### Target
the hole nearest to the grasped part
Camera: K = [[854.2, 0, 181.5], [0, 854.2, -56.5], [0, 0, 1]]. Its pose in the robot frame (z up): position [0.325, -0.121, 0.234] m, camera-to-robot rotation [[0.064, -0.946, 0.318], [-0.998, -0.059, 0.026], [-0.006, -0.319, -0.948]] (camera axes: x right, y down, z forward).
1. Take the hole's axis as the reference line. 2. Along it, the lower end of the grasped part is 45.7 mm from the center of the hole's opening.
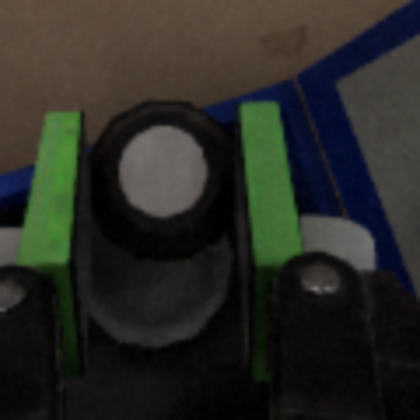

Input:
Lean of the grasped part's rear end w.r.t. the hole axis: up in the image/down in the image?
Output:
up

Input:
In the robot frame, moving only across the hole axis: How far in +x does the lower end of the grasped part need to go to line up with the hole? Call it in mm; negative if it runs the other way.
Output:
-15.0

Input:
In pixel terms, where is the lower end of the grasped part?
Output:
(165, 187)

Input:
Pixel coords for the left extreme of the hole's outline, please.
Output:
(86, 260)

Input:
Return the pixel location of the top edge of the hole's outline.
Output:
(153, 191)

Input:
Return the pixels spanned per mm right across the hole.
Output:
4.1

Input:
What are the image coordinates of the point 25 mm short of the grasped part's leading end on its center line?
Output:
(163, 171)

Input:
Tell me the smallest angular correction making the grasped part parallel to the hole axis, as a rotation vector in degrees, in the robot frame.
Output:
[0, -3, 0]

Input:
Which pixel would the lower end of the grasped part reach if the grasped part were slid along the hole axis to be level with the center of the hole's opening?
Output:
(170, 196)

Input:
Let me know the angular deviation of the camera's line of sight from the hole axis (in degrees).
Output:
3 degrees

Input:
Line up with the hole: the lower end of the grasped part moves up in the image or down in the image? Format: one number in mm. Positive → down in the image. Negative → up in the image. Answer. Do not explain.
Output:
14.8

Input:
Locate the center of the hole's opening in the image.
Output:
(152, 260)

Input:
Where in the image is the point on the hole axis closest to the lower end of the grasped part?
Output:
(143, 267)

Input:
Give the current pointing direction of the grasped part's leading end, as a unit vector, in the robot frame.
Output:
[-0.06, 0.00, -1.00]
